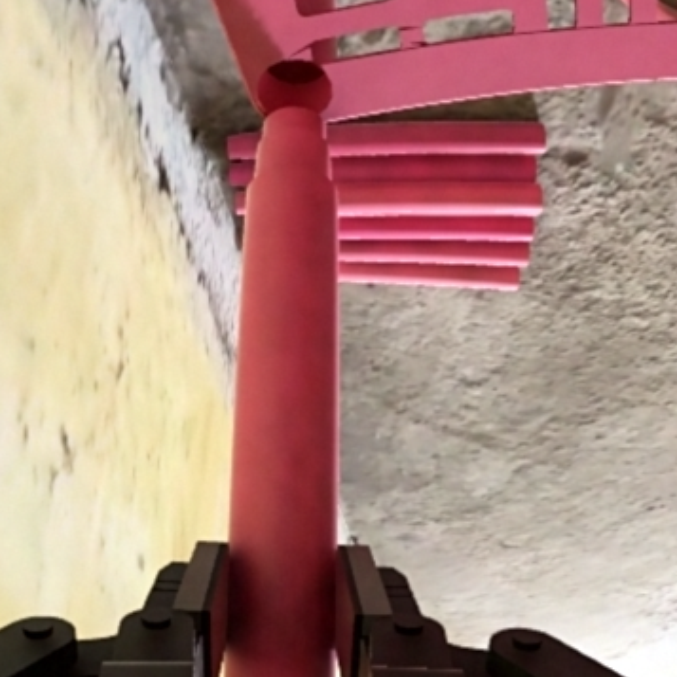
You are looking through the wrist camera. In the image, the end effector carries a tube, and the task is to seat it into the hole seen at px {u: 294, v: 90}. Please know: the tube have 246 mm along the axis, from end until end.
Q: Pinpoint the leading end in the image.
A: [294, 127]
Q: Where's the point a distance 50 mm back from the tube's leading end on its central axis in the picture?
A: [289, 275]
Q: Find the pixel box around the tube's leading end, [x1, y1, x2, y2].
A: [263, 106, 325, 147]
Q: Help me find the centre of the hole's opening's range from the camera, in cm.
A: 21.0 cm
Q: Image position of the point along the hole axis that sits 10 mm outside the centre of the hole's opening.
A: [293, 109]
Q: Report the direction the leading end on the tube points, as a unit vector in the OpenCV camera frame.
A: [0.02, -0.96, 0.29]
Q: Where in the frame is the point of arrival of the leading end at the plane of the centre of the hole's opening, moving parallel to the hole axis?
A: [294, 122]
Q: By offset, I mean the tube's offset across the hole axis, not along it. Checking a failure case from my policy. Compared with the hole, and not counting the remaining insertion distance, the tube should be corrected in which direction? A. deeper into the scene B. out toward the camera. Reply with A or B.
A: B
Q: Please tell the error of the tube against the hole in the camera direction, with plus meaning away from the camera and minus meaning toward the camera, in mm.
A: +11.0 mm
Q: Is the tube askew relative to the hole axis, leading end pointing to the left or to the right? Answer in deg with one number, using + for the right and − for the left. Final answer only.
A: -1
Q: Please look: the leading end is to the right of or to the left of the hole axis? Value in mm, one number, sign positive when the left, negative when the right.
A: -0.6
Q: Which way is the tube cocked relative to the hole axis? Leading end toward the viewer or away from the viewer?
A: toward
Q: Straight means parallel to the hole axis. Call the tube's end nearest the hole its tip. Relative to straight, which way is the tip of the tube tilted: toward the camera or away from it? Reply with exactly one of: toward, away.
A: toward
